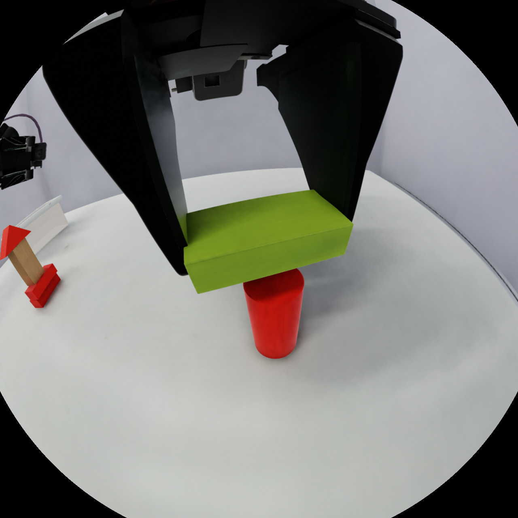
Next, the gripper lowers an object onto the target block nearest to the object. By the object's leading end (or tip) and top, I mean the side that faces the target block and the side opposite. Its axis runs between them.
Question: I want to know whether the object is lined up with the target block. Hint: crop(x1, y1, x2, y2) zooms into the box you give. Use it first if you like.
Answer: crop(140, 130, 360, 350)
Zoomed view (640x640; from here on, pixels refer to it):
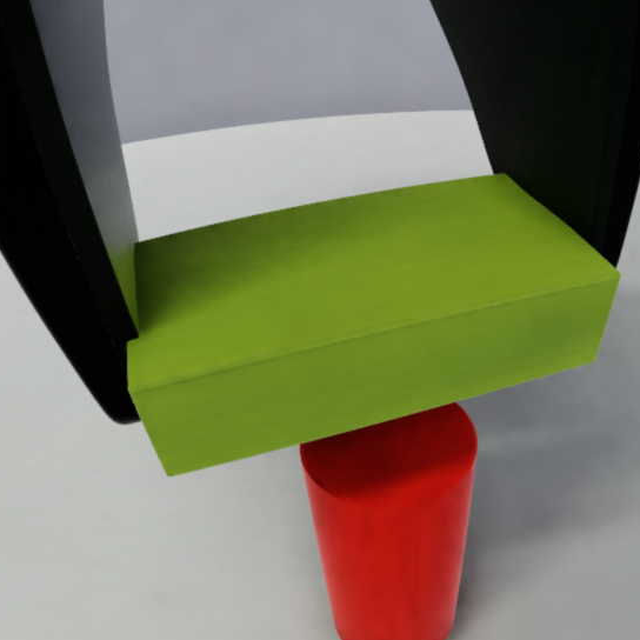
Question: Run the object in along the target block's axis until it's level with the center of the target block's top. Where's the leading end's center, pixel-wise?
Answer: (370, 436)
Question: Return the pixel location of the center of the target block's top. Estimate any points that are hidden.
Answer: (388, 436)
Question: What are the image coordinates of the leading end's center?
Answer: (363, 342)
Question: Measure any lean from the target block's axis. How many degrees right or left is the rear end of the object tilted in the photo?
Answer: 2° right.
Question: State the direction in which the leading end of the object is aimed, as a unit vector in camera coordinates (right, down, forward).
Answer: [0.05, 0.71, 0.70]
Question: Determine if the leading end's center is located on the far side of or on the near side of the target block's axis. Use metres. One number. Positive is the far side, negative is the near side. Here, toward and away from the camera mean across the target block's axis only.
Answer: 0.000
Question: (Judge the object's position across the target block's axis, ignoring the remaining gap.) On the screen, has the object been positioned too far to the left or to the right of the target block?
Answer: It has been positioned too far to the left.
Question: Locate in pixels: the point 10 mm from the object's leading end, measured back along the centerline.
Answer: (361, 273)
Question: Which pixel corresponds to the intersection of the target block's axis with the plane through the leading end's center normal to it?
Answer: (383, 342)
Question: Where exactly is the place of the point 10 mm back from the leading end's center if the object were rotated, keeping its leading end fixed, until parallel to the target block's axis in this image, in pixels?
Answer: (358, 269)
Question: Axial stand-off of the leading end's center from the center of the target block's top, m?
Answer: 0.016 m
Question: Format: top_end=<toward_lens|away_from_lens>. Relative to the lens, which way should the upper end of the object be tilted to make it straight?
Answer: top_end=away_from_lens
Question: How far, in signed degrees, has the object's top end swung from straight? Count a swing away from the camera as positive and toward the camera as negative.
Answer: -6°
